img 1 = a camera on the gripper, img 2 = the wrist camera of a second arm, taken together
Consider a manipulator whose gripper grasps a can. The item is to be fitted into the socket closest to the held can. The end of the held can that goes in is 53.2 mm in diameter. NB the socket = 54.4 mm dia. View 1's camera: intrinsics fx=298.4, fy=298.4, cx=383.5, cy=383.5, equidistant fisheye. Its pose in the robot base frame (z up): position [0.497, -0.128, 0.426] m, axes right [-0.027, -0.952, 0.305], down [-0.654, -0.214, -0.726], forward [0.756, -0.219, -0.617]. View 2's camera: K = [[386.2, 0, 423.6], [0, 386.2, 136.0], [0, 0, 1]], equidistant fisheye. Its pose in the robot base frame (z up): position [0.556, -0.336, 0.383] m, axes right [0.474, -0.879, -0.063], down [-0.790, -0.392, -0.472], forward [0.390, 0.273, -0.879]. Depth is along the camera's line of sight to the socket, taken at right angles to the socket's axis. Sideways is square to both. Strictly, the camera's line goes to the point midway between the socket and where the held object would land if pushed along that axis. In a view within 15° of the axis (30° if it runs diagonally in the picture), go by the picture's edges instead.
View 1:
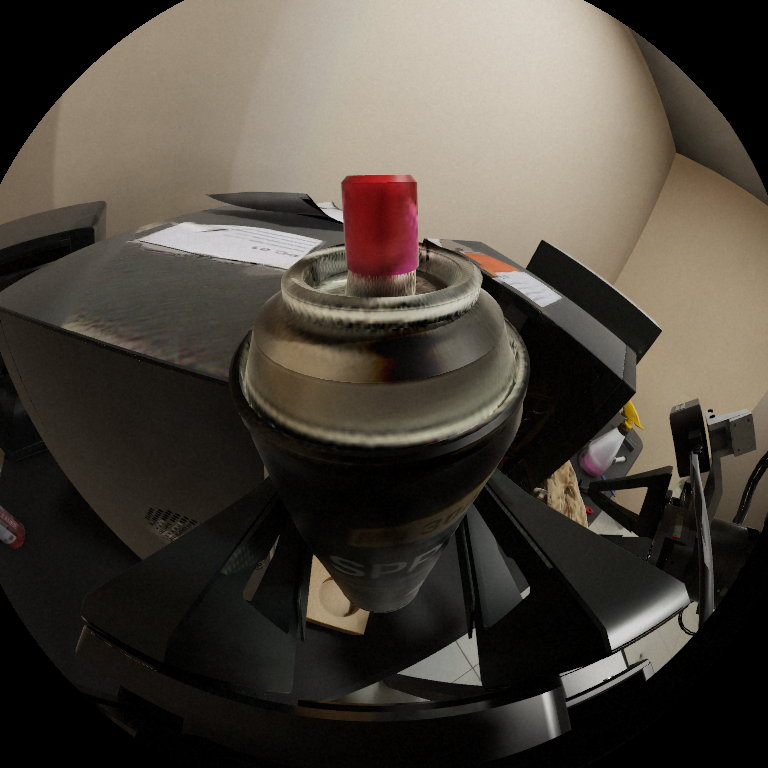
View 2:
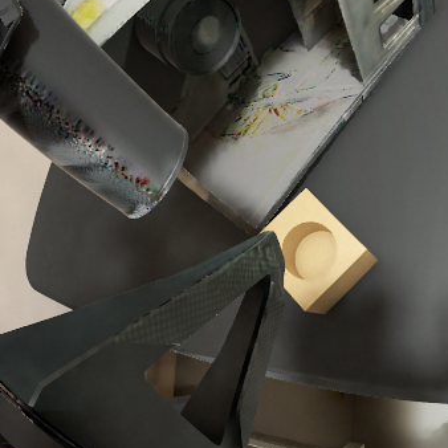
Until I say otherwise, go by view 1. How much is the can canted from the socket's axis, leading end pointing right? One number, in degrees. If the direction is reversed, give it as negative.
17
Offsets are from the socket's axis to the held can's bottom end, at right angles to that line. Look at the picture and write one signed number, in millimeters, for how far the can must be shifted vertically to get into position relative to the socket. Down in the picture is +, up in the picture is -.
-12.3 mm
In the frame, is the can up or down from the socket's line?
It's down from the line in the frame.
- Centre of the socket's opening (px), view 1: x=341, y=595
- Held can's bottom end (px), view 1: x=380, y=571
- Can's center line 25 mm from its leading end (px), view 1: x=380, y=562
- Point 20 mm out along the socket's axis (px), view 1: x=344, y=593
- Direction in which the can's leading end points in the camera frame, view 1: [-0.01, 0.75, 0.66]
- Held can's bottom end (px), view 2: x=154, y=170
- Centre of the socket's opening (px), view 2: x=308, y=250
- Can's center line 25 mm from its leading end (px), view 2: x=117, y=142
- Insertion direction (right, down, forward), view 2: [0.06, 0.47, 0.88]
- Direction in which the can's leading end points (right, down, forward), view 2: [0.32, 0.56, 0.76]
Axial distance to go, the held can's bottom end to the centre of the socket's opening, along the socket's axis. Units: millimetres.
Can't tell exactly from this far: probably 181 to 220 mm. A closer look would help.
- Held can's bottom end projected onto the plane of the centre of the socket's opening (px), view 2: x=291, y=254
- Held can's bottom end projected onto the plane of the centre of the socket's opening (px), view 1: x=331, y=604
